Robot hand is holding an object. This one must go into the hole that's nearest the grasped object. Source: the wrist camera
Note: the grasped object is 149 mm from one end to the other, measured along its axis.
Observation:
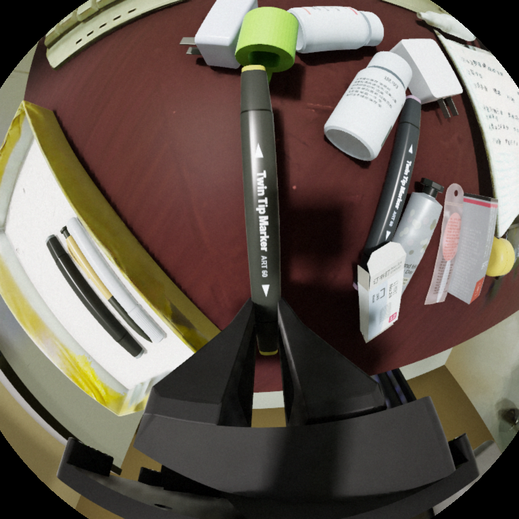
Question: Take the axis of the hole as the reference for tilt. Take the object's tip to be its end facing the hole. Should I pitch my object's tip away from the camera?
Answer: No.

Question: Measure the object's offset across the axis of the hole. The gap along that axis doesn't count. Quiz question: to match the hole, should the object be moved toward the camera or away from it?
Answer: Away from it

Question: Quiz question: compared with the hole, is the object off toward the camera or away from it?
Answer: Toward it

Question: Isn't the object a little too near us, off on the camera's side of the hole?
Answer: Yes

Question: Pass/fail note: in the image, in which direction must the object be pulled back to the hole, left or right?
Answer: Right

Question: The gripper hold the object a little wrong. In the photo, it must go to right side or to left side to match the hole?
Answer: Right side

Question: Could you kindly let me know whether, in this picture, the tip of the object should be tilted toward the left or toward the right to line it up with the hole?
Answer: The tip should be tilted toward the right.
